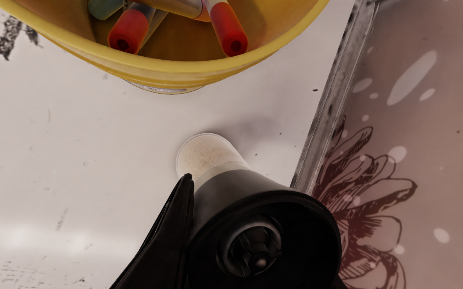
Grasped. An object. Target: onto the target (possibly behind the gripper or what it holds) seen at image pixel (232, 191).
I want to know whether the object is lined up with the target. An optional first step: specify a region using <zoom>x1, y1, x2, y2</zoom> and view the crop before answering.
<zoom>120, 109, 300, 289</zoom>
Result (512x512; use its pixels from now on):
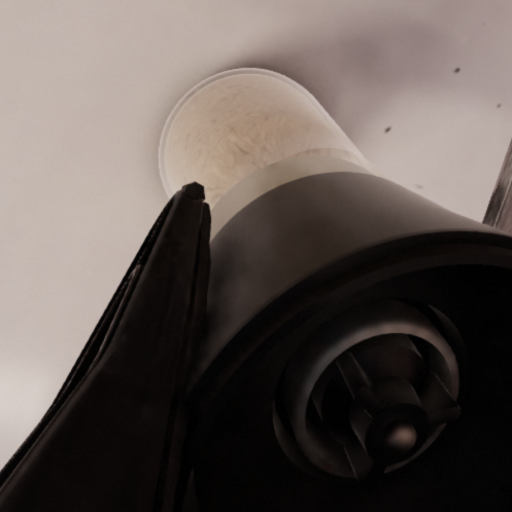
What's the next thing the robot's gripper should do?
Swing the object's rear end 4° toward the top of the picture, pivoting on its leading end. Shift the object 6.6 mm to the right and 1.8 mm toward the top of the picture. Then guide it straight on.
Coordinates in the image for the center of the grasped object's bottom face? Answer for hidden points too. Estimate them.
(304, 263)
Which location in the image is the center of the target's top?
(319, 234)
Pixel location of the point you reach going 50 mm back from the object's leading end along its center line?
(404, 447)
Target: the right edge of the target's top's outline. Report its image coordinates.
(401, 225)
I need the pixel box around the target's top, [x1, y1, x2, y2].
[231, 147, 400, 318]
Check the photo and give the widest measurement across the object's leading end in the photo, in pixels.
229 px
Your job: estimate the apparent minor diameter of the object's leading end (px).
197 px
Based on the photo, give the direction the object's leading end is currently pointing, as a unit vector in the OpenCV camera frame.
[-0.28, -0.21, 0.94]
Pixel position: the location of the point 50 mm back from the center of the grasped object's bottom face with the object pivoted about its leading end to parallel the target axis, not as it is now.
(417, 418)
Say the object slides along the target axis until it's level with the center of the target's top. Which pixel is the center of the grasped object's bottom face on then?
(291, 245)
